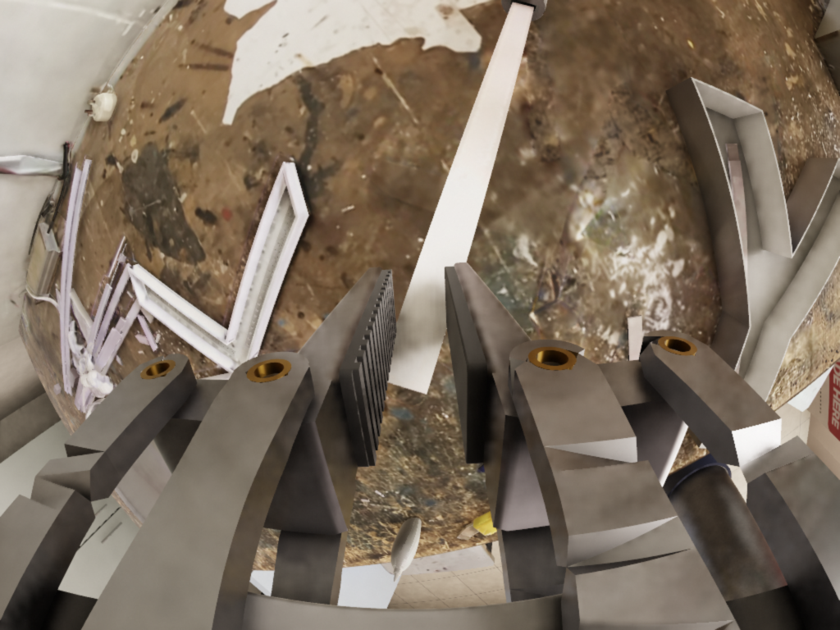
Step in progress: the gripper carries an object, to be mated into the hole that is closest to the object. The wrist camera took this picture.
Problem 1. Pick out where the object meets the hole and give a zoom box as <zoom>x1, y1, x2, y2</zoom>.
<zoom>480, 0, 580, 100</zoom>
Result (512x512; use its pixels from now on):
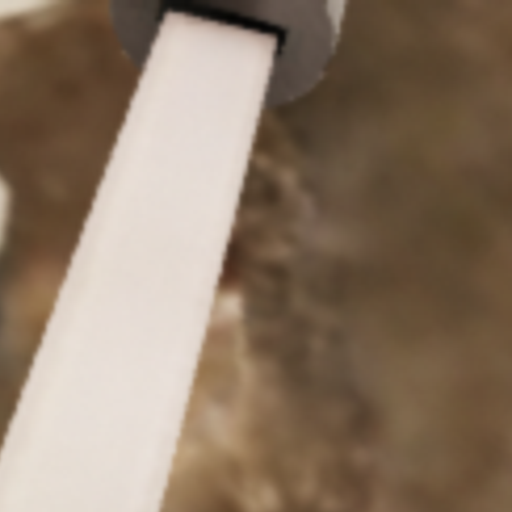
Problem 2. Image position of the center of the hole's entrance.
(221, 24)
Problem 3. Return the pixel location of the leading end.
(220, 31)
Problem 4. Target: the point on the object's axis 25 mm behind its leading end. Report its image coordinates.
(201, 92)
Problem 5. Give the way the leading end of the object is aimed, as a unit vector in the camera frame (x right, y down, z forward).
[0.30, -0.91, 0.28]
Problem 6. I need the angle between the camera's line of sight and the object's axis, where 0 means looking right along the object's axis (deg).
22
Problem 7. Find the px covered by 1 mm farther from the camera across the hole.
5.3
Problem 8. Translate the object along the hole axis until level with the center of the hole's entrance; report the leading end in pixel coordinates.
(222, 24)
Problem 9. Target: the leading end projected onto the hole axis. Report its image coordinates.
(219, 31)
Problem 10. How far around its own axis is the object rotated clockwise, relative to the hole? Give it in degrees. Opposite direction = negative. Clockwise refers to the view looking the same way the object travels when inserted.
-2
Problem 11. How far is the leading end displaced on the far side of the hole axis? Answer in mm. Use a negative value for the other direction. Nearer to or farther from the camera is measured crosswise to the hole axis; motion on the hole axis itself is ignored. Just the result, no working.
0
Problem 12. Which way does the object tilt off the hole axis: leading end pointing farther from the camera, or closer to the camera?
farther
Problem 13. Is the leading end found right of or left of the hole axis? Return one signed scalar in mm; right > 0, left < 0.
0
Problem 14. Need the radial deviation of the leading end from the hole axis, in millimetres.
0
